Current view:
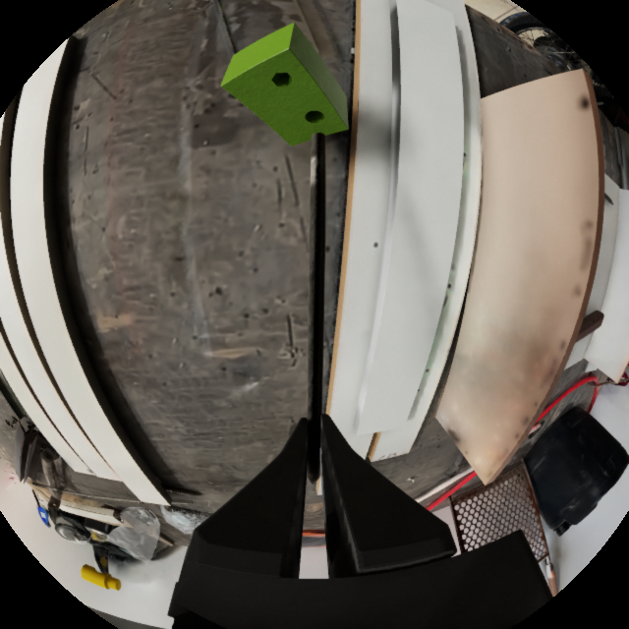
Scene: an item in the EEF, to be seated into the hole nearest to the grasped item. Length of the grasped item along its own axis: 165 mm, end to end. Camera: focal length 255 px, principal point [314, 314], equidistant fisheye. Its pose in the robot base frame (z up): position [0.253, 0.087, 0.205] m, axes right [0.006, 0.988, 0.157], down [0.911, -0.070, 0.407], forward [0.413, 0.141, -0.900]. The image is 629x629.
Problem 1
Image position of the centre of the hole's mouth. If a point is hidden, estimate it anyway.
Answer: [314, 117]

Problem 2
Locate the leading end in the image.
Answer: [318, 136]

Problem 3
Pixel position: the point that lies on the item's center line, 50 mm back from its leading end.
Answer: [317, 230]

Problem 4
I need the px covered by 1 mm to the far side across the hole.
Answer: 1.2

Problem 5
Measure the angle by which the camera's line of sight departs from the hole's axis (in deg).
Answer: 44 degrees

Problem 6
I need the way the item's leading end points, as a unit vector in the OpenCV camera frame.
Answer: [0.01, -1.00, -0.01]

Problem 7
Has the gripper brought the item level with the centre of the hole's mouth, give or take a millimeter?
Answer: no

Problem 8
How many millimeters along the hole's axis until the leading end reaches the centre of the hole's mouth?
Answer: 21.1 mm

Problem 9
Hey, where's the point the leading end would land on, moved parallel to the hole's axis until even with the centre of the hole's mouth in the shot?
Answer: [319, 109]

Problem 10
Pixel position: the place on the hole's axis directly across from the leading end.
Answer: [313, 144]

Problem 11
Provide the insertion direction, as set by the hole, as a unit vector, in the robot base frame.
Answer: [-0.90, 0.10, -0.43]

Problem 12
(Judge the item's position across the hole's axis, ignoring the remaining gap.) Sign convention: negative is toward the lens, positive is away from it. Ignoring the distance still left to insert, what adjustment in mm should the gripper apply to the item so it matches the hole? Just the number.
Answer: 6.3

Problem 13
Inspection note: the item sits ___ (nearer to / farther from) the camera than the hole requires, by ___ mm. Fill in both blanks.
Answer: Nearer to, 6.3 mm

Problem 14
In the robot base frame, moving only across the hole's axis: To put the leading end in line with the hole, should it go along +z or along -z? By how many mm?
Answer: -z, 5.9 mm

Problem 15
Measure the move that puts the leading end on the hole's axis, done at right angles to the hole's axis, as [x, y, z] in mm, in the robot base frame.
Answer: [2.7, -1.4, -5.9]

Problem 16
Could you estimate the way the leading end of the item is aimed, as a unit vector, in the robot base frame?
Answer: [-0.91, 0.08, -0.40]

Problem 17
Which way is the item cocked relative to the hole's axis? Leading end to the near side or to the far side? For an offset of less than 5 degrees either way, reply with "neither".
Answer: neither

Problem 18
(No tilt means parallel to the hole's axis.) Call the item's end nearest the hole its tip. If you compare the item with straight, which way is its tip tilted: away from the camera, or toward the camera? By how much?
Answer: Toward the camera, 2 degrees

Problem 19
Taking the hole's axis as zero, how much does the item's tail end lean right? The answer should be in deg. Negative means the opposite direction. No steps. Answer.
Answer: 0
